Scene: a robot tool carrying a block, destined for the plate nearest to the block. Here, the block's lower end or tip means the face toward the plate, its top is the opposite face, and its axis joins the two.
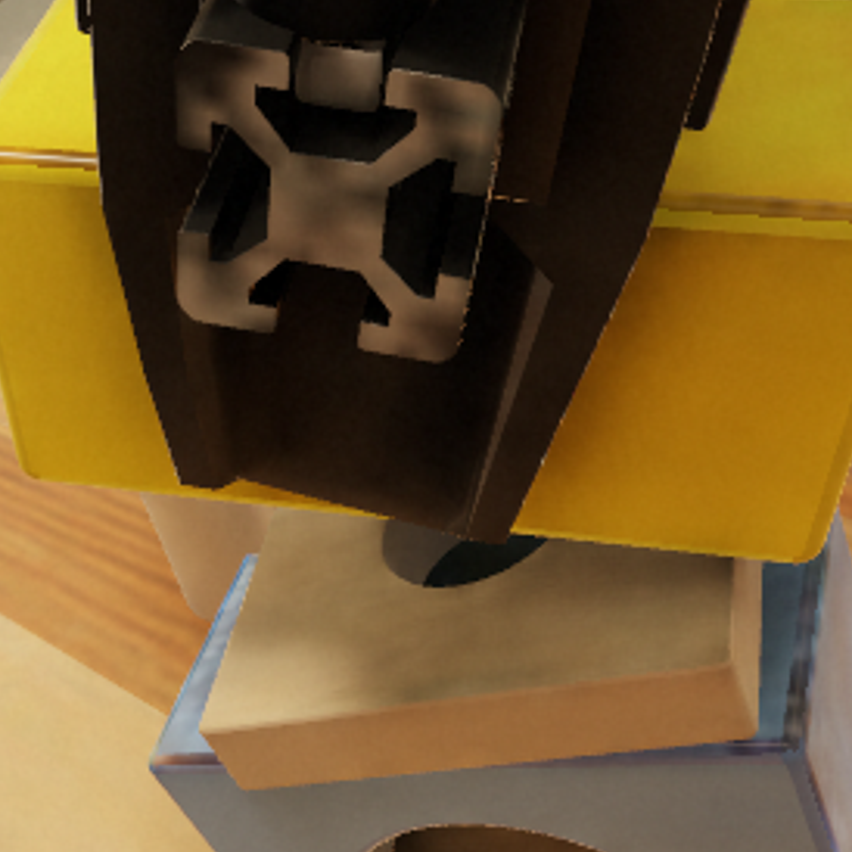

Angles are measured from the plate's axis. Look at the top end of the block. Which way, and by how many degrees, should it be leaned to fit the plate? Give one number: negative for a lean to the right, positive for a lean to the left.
+21°
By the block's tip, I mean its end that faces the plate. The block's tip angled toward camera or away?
away
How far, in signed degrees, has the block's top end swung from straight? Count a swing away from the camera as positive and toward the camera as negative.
-12°
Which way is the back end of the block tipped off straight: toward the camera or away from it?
The back end is tipped toward the camera.
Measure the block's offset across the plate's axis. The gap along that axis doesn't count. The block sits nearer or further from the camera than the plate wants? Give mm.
Nearer, 0.8 mm.
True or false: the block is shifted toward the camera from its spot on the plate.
True
